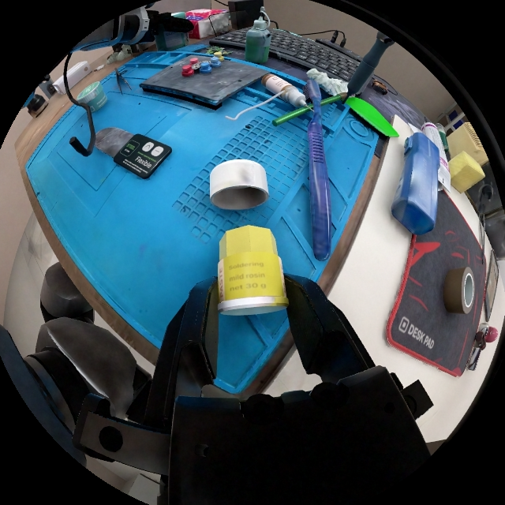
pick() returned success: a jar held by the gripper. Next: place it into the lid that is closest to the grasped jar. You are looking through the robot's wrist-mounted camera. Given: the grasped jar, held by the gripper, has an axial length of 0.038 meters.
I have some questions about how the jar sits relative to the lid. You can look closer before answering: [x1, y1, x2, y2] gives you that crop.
[130, 150, 350, 370]
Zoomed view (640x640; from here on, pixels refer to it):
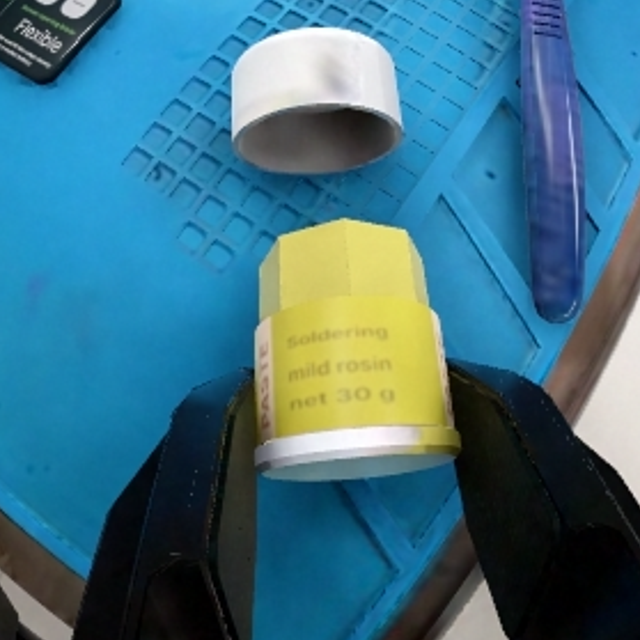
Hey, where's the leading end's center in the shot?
(341, 262)
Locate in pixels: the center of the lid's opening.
(317, 143)
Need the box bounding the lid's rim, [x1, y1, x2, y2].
[238, 106, 396, 172]
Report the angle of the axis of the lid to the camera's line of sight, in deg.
66°
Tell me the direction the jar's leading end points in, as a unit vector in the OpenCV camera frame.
[-0.09, -0.91, 0.41]
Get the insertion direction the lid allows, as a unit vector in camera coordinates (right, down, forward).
[-0.09, -0.99, 0.14]
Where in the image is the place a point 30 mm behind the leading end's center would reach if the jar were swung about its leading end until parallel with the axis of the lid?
(355, 424)
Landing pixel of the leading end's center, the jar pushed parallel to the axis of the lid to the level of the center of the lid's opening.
(330, 139)
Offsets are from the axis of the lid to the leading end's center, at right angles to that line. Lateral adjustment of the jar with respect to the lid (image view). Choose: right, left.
Left
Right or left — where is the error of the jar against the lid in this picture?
Right
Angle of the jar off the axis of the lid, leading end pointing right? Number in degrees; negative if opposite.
0
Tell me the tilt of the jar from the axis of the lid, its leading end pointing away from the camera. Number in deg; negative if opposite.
16
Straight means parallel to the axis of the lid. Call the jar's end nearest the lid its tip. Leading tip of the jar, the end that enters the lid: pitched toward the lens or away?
Away
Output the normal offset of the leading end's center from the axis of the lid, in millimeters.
3.0 mm
